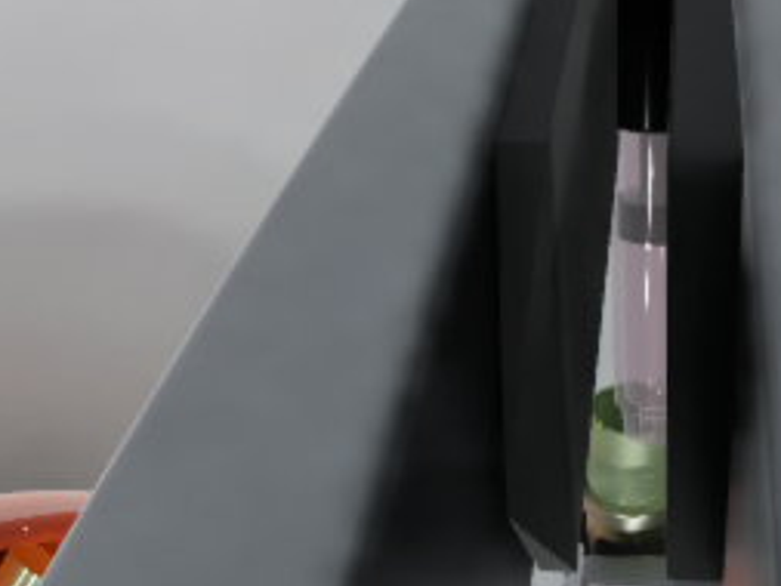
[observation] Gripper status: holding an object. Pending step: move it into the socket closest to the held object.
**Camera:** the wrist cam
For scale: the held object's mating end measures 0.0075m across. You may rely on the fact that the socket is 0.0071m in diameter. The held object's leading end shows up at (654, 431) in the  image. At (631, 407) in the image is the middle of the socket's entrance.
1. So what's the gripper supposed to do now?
Swing the object's tail end 16 deg closer to the camera, pivoting on its leading end. Shift the object 2.2 mm left and 6.8 mm farther from the camera. Then slide it straight in.
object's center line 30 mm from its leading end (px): (655, 117)
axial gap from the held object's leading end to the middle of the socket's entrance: 3.5 mm
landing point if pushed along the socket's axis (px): (654, 457)
